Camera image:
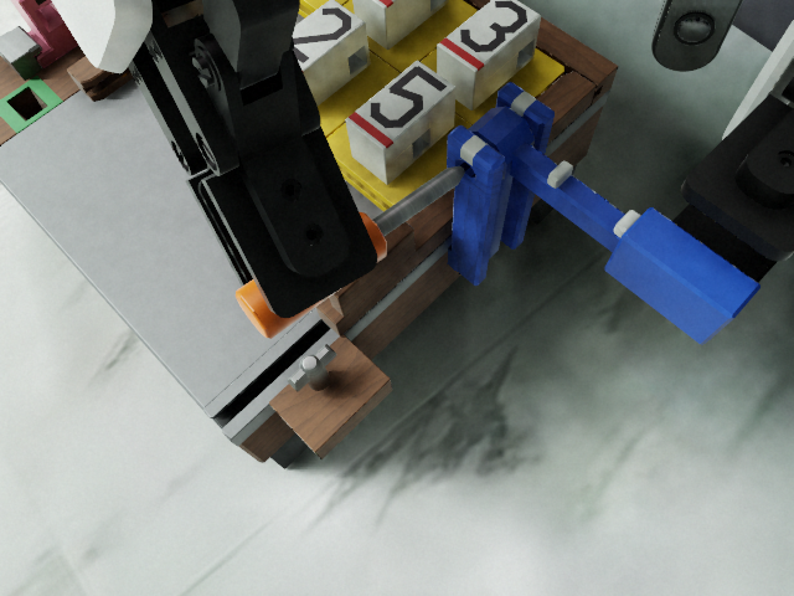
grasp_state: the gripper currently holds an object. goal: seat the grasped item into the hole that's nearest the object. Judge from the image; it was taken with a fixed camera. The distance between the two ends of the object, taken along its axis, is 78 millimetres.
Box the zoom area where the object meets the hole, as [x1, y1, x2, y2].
[360, 130, 490, 260]
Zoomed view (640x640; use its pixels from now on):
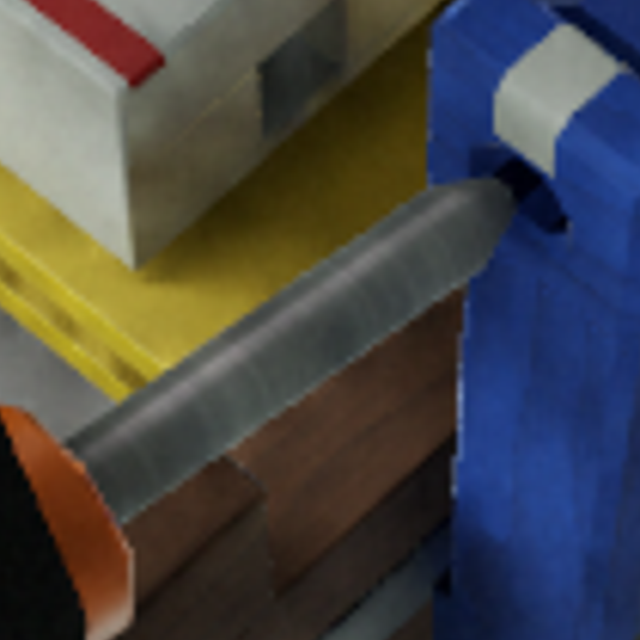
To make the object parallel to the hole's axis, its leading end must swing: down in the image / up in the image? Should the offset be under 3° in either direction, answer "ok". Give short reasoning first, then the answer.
Leading end at (502, 195)
30 mm back along its center line: (132, 455)
If it were straight, that would be at (161, 501)
The difference has a component of 54.2 px up in the image
At about 16.82 px/mm, that's 54.2 / 16.82 = 3.2 mm
Its rear end leans asin(3.2 / 30) = 6° that way, so its leading end points down in the image
Answer: up
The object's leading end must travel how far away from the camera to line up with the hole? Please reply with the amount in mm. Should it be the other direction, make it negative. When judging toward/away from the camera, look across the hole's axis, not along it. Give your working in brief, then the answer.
Leading end at (502, 195), hole at (520, 201)
Gap along the axis ≈ 2.1 mm
Pushed straight in, it lands at (525, 174)
Its miss has a component of 21.5 px closer to the camera
Scale that way ≈ 7.21 px/mm
Offset = 21.5 / 7.21 = 3.0 mm
Answer: 3.0
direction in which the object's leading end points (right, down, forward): [0.77, -0.57, 0.29]
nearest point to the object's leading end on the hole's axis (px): (497, 221)
